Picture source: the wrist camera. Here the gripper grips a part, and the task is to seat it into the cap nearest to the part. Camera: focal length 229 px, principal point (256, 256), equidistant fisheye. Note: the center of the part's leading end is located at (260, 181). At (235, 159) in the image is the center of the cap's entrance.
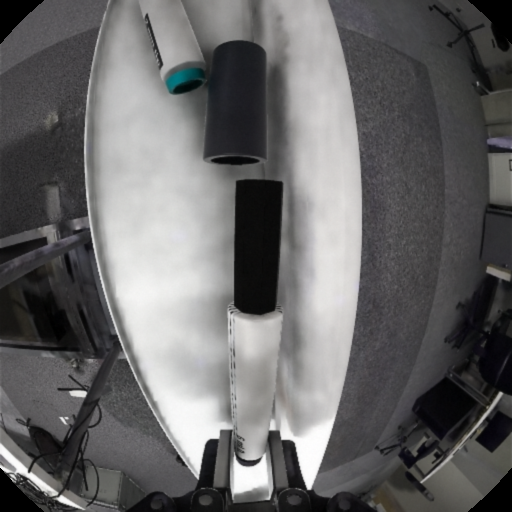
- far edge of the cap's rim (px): (236, 163)
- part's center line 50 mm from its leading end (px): (254, 337)
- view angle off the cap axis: 80 deg
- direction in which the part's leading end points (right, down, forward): [0.03, -0.97, -0.23]
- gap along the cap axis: 7 mm
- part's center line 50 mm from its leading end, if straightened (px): (256, 336)
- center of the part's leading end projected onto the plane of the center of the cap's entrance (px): (260, 156)
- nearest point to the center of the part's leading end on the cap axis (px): (234, 182)
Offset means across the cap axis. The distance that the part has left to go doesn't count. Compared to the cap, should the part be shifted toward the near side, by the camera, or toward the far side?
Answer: Toward the far side, 6 mm.
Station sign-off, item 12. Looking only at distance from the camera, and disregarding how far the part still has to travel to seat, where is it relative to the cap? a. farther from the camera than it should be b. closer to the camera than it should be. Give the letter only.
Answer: b
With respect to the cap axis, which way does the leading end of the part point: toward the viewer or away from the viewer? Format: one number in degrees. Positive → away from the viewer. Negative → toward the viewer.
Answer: 0
